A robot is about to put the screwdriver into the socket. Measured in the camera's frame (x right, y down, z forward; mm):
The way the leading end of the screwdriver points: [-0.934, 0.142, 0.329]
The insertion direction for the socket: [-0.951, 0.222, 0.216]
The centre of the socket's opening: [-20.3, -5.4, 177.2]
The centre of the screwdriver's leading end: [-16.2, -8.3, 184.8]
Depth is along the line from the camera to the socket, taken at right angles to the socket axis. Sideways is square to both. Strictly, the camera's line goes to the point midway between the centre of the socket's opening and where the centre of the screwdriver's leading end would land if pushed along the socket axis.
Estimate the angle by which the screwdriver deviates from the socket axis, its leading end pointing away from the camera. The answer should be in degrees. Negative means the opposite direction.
7.0
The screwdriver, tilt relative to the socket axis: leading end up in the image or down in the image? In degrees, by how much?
3.8 degrees up
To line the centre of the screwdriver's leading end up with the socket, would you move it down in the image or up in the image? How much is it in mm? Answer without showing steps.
1.3 mm down
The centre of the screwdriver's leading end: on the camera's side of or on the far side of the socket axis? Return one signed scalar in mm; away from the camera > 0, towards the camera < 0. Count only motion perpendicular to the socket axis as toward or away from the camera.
8.5
